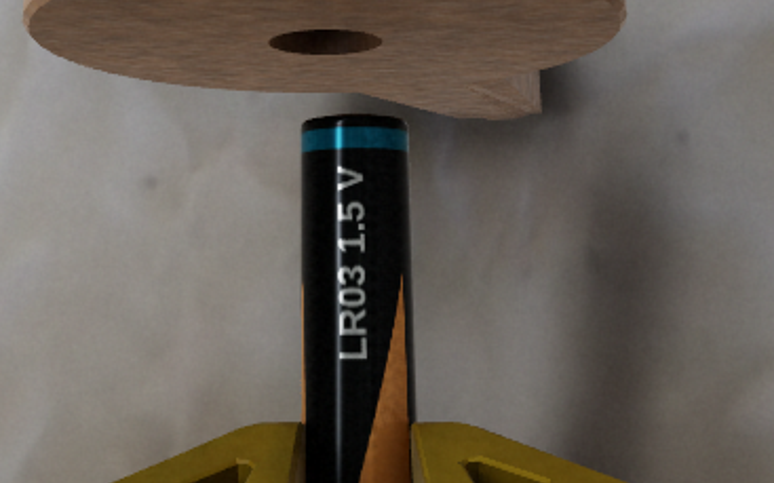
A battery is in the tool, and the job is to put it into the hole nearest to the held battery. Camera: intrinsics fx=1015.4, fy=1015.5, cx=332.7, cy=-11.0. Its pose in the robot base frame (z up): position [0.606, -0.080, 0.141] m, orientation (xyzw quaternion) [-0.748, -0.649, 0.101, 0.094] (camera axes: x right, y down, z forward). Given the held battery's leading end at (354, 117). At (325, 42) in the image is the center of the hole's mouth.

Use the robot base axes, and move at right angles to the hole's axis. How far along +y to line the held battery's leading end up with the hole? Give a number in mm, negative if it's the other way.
-2.6
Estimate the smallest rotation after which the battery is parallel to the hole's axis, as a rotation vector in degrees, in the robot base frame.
[0, 0, 0]
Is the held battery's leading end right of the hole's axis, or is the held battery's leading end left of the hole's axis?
Right
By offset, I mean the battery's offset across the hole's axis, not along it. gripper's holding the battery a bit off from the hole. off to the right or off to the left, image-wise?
to the right
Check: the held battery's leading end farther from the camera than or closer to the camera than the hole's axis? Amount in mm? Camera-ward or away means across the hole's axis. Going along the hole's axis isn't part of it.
Farther, 1.0 mm
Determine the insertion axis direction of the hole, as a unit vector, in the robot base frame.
[-0.99, 0.13, 0.00]
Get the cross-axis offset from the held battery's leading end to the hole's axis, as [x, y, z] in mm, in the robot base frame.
[-0.3, -2.6, 1.0]
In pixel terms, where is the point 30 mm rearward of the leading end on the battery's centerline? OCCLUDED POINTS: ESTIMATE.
(359, 464)
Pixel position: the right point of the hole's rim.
(382, 42)
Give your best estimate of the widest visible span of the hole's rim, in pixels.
114 px
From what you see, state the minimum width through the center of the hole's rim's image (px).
25 px
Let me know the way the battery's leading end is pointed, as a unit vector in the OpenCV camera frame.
[-0.01, -0.96, 0.27]
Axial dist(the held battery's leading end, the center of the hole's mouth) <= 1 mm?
No
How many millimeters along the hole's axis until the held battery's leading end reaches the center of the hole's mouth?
7.0 mm
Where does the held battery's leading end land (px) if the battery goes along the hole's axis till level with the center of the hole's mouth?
(353, 44)
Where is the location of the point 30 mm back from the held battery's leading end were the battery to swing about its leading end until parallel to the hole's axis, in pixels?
(359, 464)
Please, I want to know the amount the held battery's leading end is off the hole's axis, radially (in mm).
2.8 mm
